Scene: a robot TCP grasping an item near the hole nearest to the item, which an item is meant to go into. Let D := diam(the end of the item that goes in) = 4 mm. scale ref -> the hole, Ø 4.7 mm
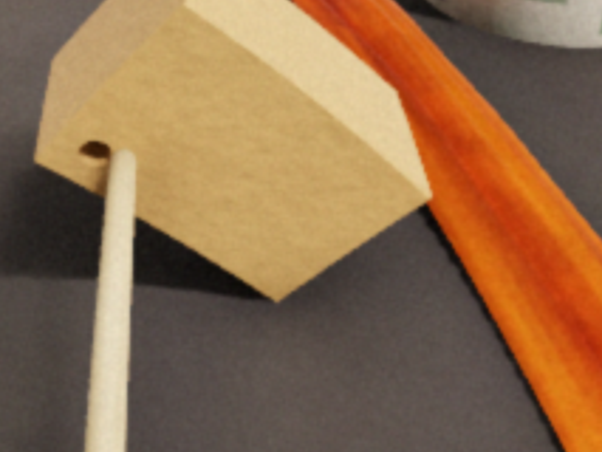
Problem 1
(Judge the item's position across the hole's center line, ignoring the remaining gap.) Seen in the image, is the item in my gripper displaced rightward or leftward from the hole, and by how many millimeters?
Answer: Rightward, 4.0 mm

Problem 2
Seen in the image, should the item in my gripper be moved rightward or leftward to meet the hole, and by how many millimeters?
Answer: Leftward, 4.0 mm

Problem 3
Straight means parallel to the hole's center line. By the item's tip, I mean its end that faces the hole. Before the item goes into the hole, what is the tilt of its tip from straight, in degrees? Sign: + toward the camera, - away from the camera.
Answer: +2°

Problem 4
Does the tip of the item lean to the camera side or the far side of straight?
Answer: It leans to the camera side, by 2°.

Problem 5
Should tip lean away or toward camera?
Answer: away
